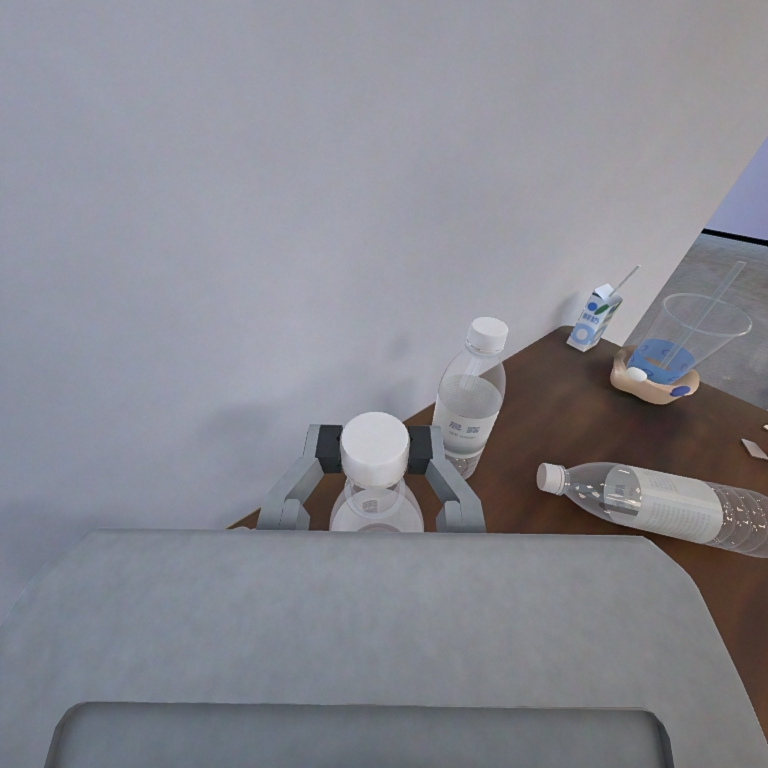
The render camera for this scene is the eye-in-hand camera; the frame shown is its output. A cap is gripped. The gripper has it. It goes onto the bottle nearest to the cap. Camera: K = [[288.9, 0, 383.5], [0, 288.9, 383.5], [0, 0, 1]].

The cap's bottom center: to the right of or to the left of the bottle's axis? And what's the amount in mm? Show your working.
Bottom at (374, 460), bottle at (375, 487)
Gap along the axis ≈ 26.8 mm
Pushed straight on, it lands at (375, 487)
Its miss has a component of 1.0 px to the right
Scale that way ≈ 1.86 px/mm
Offset = 1.0 / 1.86 = 0.5 mm
Answer: 0.5 mm right
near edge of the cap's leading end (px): (376, 490)
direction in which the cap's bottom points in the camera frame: [-0.02, 0.75, 0.66]
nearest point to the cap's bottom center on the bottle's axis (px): (373, 460)
